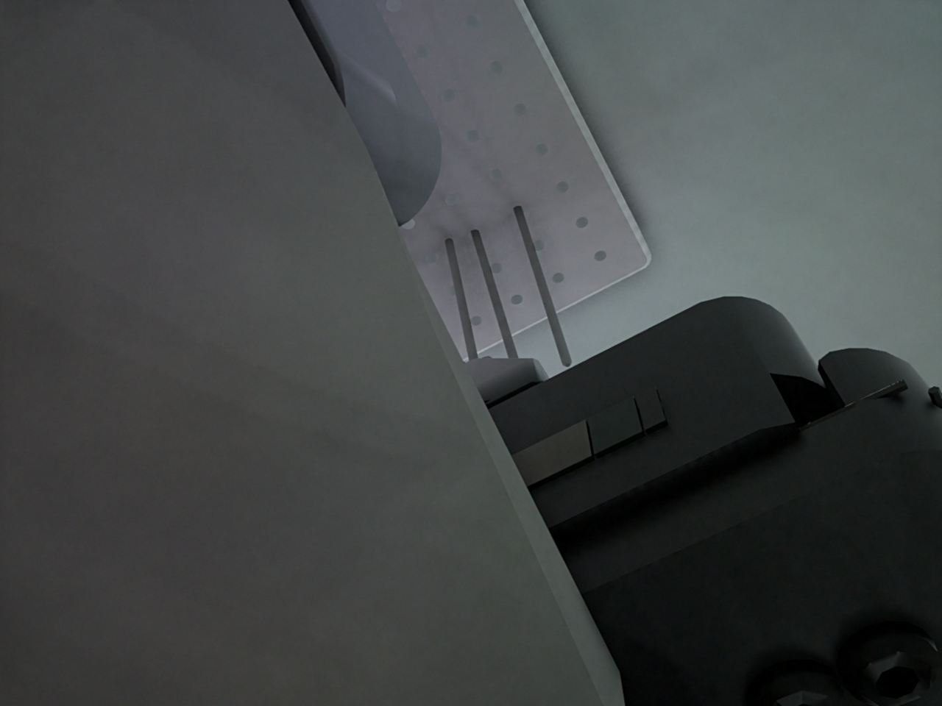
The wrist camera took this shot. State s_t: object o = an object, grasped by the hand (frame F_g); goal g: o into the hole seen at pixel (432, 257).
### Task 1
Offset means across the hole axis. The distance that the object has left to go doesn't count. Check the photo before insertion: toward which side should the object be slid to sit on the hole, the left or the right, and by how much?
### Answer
The left, 4.0 mm
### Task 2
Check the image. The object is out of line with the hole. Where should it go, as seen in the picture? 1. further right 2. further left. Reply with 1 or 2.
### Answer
2
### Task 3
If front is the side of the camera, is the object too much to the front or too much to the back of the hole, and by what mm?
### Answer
Too much to the front, 3.9 mm.
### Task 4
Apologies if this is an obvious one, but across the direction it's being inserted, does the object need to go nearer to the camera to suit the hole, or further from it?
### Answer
further
